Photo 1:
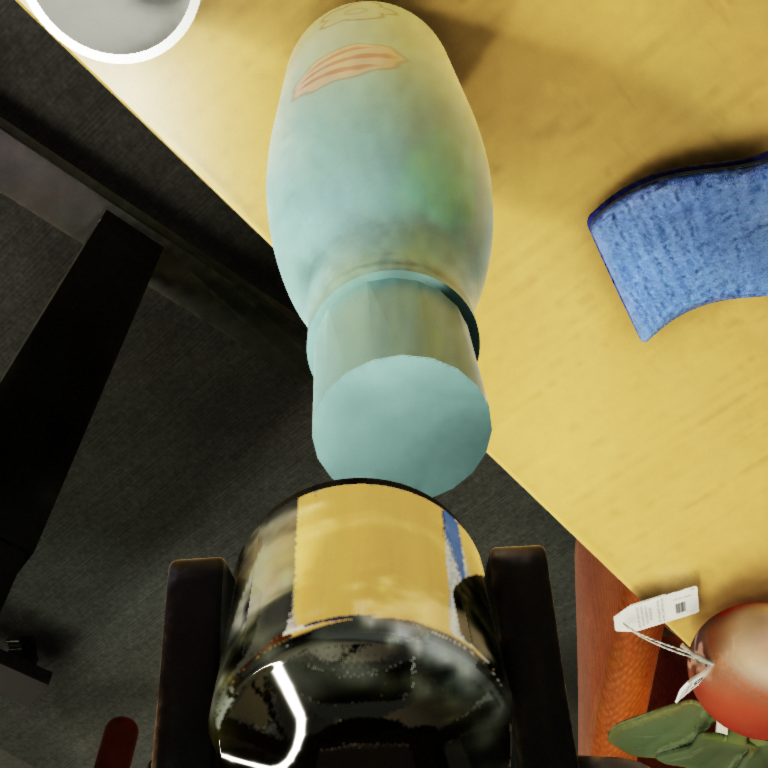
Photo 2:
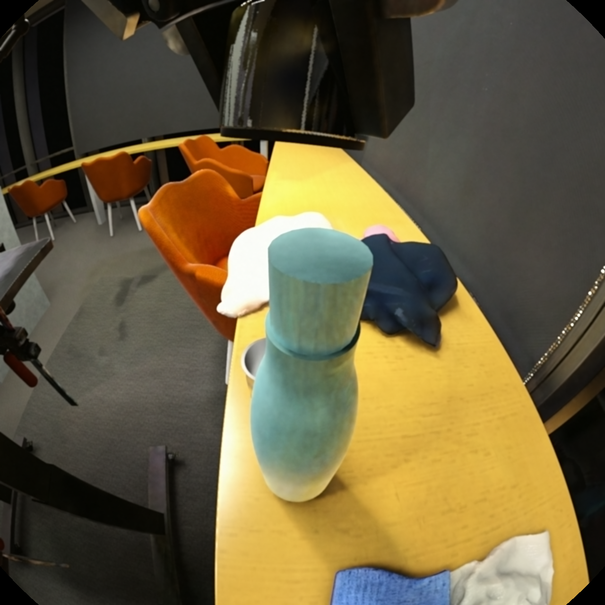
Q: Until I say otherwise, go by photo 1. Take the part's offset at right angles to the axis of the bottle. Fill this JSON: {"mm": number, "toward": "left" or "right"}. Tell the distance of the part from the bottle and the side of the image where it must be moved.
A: {"mm": 8.5, "toward": "right"}
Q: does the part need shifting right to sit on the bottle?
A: yes
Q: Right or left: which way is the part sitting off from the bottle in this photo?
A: left
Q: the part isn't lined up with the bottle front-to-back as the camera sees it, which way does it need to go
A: forward, toward the camera
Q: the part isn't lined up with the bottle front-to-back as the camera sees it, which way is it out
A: back, away from the camera
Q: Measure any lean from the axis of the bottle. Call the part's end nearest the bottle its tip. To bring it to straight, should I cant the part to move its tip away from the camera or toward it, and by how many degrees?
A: Tip toward the camera, 6°
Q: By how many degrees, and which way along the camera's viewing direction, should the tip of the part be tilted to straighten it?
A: 6° toward the camera
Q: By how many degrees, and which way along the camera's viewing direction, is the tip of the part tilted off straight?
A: 6° away from the camera
